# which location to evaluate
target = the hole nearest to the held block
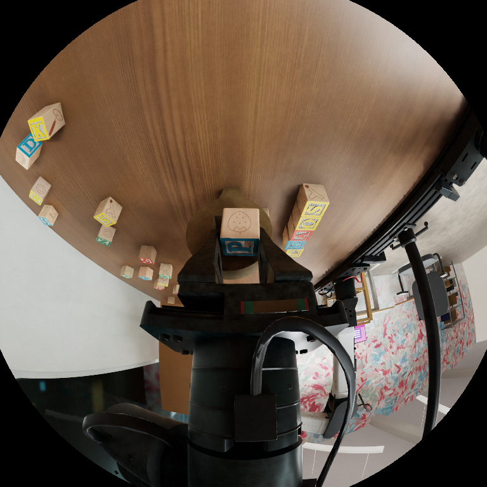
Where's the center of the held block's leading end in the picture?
(241, 241)

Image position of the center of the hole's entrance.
(228, 229)

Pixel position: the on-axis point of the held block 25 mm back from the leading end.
(240, 225)

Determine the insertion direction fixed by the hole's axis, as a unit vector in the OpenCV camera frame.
[0.01, 0.48, 0.88]

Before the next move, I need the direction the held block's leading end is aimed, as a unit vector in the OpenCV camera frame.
[0.01, 0.50, 0.87]

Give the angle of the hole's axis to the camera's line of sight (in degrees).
34 deg

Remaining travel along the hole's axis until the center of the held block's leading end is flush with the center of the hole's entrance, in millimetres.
7.5 mm

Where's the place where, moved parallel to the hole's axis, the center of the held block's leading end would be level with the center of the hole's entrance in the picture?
(241, 245)

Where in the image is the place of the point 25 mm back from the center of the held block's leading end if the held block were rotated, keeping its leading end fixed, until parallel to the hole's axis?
(240, 226)

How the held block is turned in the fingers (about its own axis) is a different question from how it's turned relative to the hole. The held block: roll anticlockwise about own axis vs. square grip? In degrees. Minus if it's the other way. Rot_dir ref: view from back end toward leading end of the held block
-2

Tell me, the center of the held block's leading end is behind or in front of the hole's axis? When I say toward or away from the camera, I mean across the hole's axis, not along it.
in front

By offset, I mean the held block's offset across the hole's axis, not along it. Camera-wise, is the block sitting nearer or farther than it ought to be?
nearer

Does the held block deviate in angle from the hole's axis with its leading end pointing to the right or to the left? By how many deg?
0 deg

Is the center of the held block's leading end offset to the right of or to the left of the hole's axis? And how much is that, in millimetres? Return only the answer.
right, 11.0 mm
